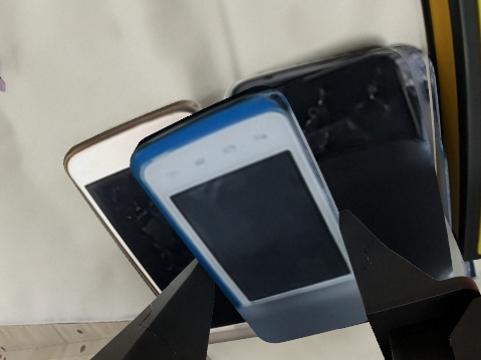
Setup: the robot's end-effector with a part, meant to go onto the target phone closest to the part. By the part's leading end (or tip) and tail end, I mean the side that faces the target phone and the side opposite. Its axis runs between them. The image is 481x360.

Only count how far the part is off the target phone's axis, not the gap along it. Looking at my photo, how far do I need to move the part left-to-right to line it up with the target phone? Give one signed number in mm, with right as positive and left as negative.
+38.6 mm
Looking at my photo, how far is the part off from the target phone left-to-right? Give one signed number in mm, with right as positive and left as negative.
-38.6 mm
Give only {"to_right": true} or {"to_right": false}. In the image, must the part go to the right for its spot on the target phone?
{"to_right": true}
